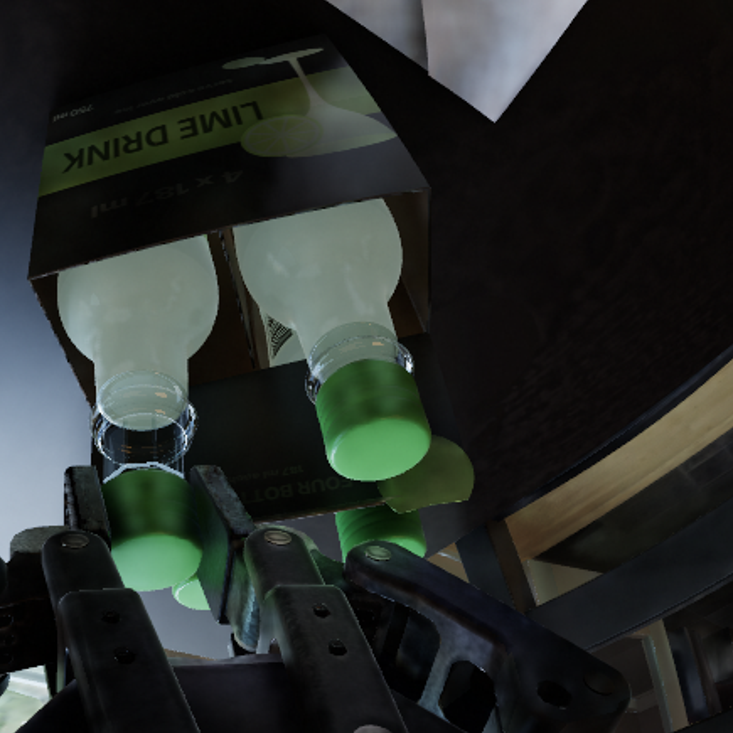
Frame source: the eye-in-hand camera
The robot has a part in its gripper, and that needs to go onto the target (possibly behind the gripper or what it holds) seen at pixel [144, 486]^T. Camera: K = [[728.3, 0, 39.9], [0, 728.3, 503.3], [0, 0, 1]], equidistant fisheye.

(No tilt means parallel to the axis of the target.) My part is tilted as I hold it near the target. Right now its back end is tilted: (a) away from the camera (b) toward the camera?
b
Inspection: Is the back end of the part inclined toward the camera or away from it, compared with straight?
The back end is inclined 4° toward the camera.
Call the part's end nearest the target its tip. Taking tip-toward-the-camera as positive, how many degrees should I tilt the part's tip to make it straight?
4 degrees
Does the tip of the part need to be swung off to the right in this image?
Yes.
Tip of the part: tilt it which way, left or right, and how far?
5° to the right
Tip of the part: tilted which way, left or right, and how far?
5° to the left
